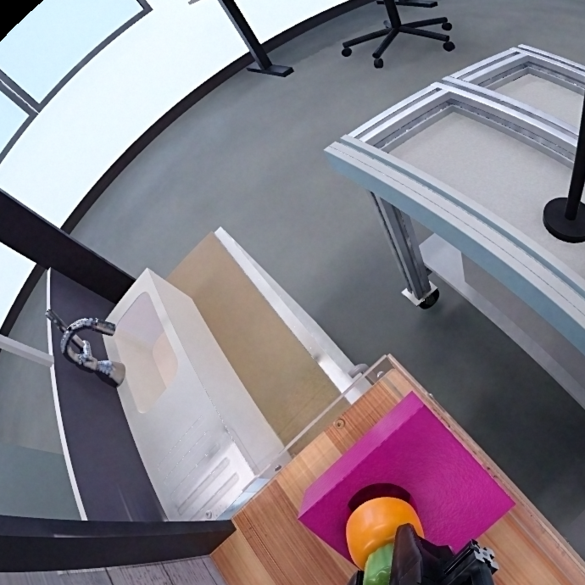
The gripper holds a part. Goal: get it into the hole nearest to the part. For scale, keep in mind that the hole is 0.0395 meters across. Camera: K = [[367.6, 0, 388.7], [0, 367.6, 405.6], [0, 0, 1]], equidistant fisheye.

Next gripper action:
Tilt the part's tail end 4.7° left and 13.5° closer to the camera, pivoting on its leading end. Shift the part 1 mm right and 1 mm closer to the camera. Then guide it straight in.
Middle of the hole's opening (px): (381, 515)
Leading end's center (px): (381, 523)
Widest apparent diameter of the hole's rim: 73 px
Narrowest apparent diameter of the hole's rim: 62 px
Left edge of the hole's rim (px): (344, 520)
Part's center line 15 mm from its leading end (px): (387, 544)
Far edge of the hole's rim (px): (385, 545)
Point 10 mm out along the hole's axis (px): (382, 525)
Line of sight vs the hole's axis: 29.5°
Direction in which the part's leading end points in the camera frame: [-0.20, -0.42, 0.89]
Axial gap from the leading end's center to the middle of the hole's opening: 7 mm
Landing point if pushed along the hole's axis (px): (380, 517)
